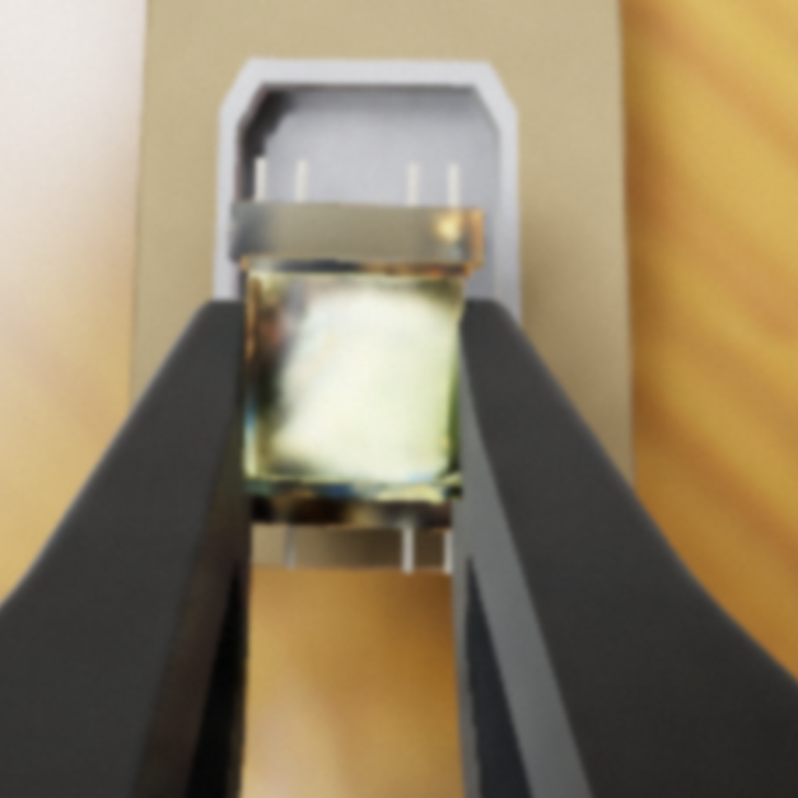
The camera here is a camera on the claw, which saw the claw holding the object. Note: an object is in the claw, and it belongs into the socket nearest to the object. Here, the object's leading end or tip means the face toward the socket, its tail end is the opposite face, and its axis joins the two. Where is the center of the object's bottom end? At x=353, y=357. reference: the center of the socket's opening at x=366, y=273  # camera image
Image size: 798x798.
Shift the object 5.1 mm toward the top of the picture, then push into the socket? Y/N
Yes. It's already straight, so go ahead.
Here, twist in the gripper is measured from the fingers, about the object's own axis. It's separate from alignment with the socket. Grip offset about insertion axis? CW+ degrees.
+2°
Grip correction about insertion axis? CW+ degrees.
-2°
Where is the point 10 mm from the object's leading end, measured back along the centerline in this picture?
x=353, y=370
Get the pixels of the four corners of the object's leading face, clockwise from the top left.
x=235, y=158, x=480, y=166, x=478, y=567, x=218, y=559
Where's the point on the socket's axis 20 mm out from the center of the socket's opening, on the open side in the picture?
x=367, y=277
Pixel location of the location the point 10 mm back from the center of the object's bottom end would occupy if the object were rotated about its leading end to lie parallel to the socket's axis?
x=352, y=367
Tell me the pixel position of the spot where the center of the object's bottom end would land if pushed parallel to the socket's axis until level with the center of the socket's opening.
x=355, y=339
